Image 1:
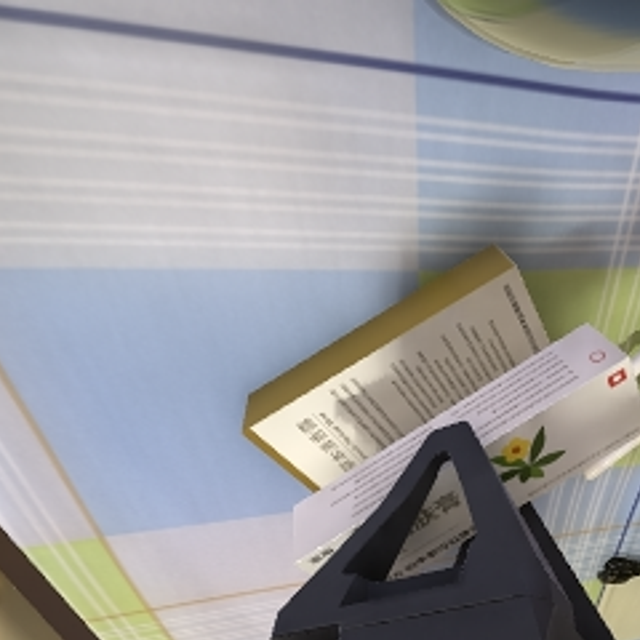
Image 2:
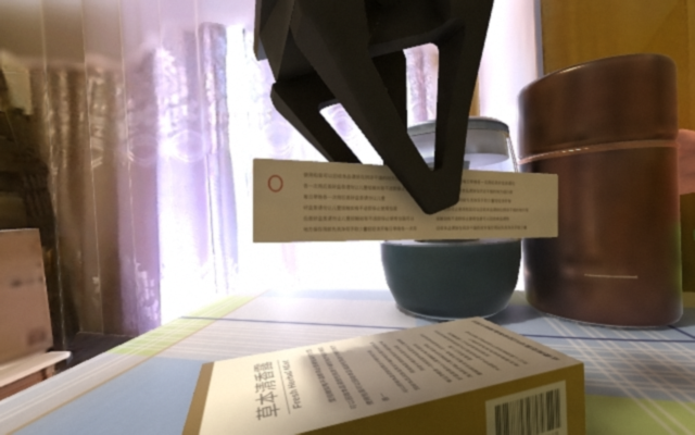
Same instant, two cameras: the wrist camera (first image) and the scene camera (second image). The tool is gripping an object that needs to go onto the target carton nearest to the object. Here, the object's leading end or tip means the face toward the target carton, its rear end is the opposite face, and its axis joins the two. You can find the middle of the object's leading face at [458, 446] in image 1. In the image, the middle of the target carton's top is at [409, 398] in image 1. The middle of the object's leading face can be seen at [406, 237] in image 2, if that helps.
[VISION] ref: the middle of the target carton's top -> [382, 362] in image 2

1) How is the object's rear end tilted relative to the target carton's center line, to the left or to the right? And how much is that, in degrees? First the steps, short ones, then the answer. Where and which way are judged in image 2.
Leading end at [406, 237]
10 mm back along its center line: [406, 213]
If it were straight, that would be at [405, 213]
The difference has a component of 1.1 px to the right
At about 2.39 px/mm, that's 1.1 / 2.39 = 0.5 mm
Its rear end leans asin(0.5 / 10) = 3° that way, so its leading end points to the left
Answer: 3° right
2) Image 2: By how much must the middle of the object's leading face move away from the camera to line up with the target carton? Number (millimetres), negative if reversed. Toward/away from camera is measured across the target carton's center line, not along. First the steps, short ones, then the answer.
Image 2: leading end at [406, 237], target carton at [382, 362]
Image 1: leading end at [458, 446], target carton at [409, 398]
Let g be the gap along the axis, d the offset away from image 2's camera, and s the offset to the right in image 2
s ≈ 12.3 mm
In image 2 it looks 48.6 mm out along the axis: 0.9 g + 0.43 d - 0.02 s = 48.6
In image 1 it looks 22.6 mm out along the axis: 0.58 g - 0.81 d + 0.09 s = 22.6
Solving: g = 49.9 mm, d = 9.2 mm
Answer: -9.2
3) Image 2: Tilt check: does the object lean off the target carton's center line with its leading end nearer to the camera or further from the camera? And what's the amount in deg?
2° nearer
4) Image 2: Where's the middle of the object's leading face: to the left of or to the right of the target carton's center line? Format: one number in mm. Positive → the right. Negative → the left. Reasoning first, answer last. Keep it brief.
Leading end at [406, 237], target carton at [382, 362]
Gap along the axis ≈ 49.8 mm
Pushed straight on, it lands at [411, 353]
Its miss has a component of 29.7 px to the right
Scale that way ≈ 2.42 px/mm
Offset = 29.7 / 2.42 = 12.3 mm
Answer: 12.3
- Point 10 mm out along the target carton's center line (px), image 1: [413, 410]
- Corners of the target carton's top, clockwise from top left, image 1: [239, 433], [517, 264], [561, 367], [325, 503]
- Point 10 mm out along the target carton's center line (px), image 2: [381, 338]
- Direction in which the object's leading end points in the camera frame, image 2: [0.00, 1.00, 0.00]
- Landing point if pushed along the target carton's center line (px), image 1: [433, 378]
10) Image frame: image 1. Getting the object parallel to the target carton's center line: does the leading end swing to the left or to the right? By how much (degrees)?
3° right
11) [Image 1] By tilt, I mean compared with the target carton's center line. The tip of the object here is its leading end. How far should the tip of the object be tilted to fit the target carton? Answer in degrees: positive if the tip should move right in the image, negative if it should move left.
+3°
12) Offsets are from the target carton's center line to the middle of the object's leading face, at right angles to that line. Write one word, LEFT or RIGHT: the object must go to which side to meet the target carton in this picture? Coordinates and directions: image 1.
LEFT
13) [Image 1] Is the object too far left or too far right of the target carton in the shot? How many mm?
Right, 13.6 mm
